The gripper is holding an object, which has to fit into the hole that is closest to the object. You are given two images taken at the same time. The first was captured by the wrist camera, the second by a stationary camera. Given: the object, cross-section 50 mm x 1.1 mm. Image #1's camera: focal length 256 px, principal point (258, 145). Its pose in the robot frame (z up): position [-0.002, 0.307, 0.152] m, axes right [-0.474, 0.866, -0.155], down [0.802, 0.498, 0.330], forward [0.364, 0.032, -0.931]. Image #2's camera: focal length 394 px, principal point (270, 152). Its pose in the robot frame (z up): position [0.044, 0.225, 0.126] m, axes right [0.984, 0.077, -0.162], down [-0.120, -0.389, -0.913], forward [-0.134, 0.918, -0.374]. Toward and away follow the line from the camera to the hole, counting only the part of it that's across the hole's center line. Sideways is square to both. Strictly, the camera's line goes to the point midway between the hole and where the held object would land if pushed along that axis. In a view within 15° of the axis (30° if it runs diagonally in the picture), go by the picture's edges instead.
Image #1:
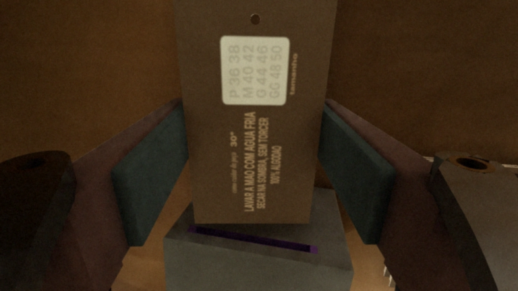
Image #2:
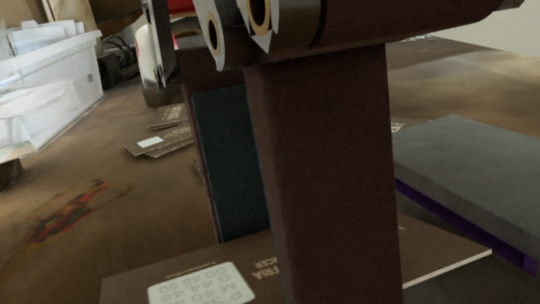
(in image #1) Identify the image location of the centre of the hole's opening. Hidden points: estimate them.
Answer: (251, 238)
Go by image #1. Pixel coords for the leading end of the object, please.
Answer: (252, 222)
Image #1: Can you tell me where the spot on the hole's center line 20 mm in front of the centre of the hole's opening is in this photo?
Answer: (254, 200)
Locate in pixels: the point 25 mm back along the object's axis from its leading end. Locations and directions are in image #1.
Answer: (253, 173)
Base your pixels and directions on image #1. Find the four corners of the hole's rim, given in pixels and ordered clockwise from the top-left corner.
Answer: (196, 226), (310, 245), (310, 252), (192, 232)
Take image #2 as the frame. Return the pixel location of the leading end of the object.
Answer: (416, 220)
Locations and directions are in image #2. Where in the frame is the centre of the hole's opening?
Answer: (441, 211)
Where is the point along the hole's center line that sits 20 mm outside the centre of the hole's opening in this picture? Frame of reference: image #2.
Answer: (384, 233)
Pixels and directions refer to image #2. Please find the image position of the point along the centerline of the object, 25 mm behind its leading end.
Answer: (342, 246)
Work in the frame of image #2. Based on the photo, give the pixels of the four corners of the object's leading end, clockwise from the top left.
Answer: (366, 199), (491, 248), (492, 253), (366, 202)
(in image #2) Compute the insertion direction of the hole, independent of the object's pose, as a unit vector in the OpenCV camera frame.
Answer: [0.93, -0.27, 0.26]
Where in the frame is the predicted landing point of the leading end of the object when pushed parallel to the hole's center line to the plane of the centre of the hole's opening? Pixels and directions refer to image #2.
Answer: (441, 211)
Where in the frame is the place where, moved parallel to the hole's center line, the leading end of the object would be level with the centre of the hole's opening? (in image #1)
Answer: (251, 239)
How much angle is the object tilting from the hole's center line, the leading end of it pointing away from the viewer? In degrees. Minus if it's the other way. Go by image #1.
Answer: 3.8
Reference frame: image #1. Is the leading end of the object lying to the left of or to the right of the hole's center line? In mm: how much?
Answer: 0 mm
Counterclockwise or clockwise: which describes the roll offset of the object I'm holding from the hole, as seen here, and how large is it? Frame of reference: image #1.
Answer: Counterclockwise, 10.8°.
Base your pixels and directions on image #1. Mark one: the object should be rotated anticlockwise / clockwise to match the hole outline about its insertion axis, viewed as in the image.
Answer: clockwise
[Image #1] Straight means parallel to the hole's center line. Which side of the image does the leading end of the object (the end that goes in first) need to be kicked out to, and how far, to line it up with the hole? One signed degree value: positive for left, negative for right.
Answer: 2.9°
